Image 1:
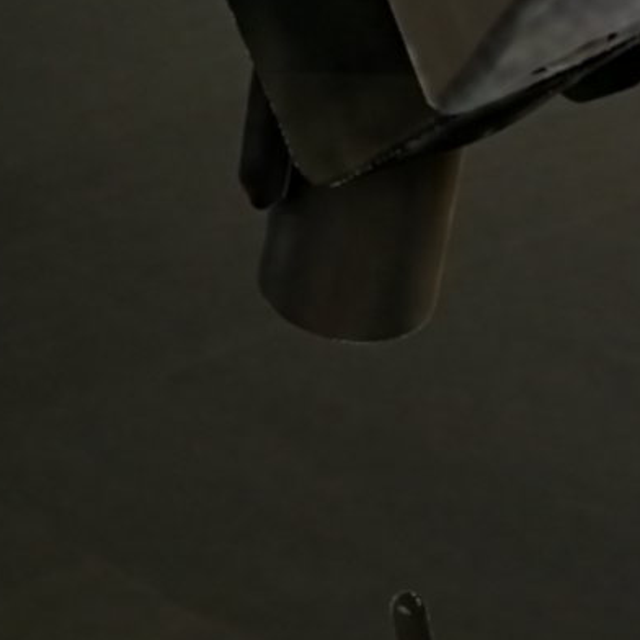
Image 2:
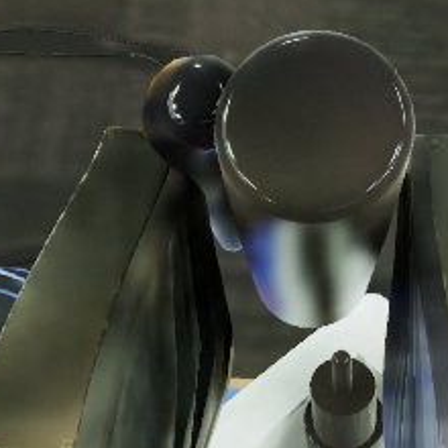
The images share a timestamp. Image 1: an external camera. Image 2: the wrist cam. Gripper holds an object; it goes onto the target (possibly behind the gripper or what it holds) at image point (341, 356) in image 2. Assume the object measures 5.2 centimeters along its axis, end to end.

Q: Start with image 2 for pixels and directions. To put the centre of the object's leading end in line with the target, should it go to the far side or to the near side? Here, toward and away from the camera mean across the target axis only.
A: near side
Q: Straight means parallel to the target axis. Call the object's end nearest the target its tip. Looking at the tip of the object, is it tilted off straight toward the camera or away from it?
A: Away
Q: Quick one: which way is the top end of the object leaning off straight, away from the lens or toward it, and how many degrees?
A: Toward the lens, 13.2°
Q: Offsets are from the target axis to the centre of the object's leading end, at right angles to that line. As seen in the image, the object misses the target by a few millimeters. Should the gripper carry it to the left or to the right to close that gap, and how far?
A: To the right, 3.8 mm
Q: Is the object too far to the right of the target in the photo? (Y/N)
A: N
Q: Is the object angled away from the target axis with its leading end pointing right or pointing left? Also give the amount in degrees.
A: left, 0.7°
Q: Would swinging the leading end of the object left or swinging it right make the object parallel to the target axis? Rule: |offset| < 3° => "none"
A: none
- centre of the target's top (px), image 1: (408, 595)
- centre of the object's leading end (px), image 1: (345, 292)
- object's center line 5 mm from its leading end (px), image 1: (356, 232)
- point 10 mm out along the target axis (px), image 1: (406, 471)
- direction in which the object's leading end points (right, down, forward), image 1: [-0.21, 0.76, 0.61]
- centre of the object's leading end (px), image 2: (311, 271)
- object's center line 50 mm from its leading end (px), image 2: (310, 128)
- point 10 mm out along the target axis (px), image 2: (343, 331)
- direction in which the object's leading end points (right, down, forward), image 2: [0.04, 0.13, 0.99]
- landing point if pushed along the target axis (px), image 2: (312, 343)
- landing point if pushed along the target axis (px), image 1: (352, 604)
